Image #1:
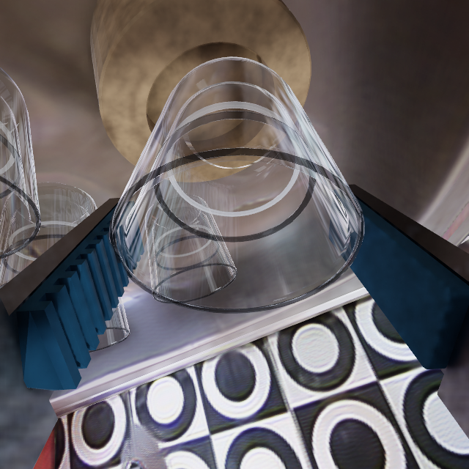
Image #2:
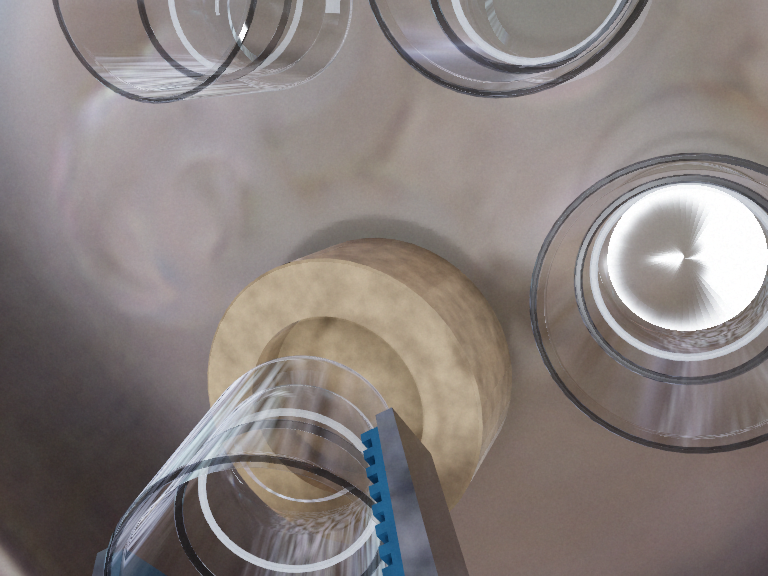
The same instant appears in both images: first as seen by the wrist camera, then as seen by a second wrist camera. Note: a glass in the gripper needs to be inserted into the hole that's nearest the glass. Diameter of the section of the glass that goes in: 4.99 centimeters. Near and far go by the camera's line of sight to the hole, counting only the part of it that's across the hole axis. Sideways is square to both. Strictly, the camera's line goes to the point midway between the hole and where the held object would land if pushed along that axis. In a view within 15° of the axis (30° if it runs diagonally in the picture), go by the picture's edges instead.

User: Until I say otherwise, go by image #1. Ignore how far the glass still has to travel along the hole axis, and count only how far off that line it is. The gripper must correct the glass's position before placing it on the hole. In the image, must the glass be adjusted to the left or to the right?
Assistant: To the left
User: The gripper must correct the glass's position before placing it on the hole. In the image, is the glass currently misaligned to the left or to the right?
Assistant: To the right
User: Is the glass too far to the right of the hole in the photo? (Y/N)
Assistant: Y
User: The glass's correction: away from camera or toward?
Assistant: Away from the camera.
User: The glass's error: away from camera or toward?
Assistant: Toward the camera.
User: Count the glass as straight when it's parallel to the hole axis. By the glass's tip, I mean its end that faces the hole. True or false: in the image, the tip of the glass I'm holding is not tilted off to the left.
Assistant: True
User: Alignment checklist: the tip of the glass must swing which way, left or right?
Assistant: left
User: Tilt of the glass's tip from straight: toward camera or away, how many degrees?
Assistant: Away, 17°
